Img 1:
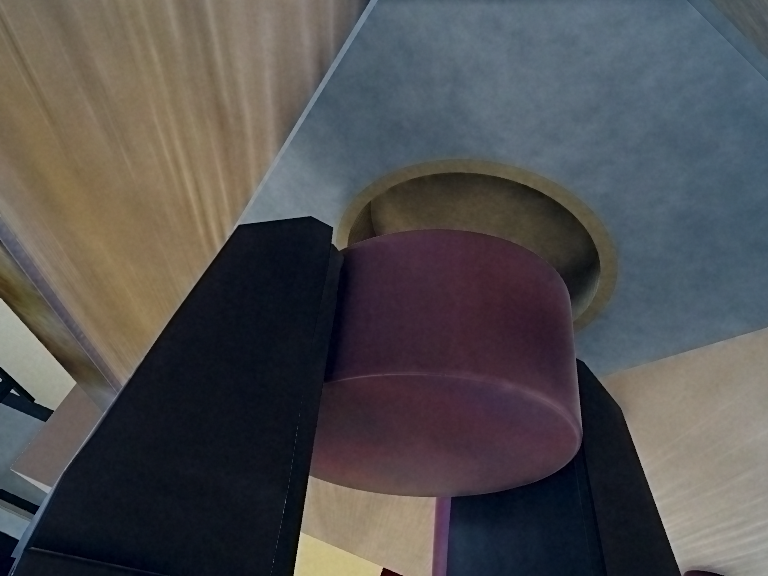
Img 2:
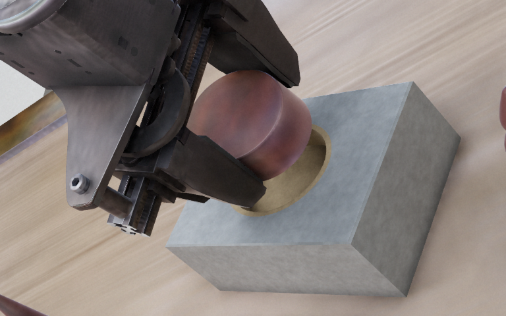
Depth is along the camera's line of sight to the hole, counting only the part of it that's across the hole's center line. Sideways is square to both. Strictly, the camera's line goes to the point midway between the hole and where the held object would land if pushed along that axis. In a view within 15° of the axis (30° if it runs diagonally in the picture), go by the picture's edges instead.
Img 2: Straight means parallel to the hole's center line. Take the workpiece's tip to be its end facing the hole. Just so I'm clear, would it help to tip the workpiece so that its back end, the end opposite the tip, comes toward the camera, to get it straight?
No

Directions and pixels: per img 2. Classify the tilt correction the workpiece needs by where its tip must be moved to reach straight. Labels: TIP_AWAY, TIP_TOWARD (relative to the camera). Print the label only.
TIP_TOWARD

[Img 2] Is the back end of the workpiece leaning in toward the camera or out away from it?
toward

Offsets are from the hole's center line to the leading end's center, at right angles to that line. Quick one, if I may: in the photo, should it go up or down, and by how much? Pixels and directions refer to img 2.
Down, 4.5 mm

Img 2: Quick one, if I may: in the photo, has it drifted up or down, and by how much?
Up, 4.5 mm

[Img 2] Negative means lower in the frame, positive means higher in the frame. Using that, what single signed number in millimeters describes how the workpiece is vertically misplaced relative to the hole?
+4.5 mm

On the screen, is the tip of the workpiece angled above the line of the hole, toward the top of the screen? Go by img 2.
Yes
